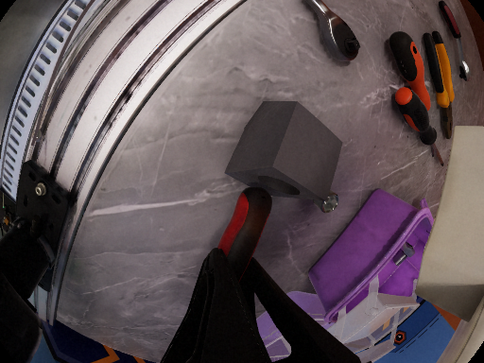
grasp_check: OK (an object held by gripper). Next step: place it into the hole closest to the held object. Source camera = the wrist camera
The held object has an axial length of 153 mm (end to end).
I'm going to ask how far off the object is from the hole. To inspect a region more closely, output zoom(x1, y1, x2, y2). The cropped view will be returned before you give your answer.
zoom(190, 110, 350, 270)
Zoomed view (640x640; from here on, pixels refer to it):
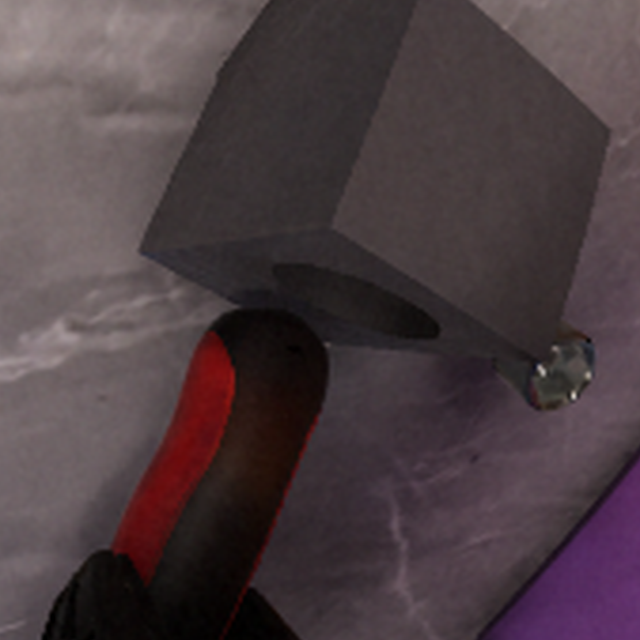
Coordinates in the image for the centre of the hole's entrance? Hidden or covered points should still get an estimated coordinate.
[355, 303]
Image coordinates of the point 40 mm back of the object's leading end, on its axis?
[175, 574]
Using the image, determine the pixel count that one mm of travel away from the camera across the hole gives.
1.8
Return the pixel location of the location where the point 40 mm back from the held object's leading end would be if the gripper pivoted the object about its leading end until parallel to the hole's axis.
[174, 571]
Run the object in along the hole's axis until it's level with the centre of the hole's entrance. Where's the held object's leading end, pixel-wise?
[293, 291]
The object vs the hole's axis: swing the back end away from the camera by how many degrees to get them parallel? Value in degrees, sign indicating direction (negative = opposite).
3
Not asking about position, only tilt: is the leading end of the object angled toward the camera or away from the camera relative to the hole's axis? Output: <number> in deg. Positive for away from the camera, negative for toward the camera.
3
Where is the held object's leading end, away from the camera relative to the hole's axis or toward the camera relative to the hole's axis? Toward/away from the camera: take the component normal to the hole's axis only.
away
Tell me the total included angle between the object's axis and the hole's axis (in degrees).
3 degrees
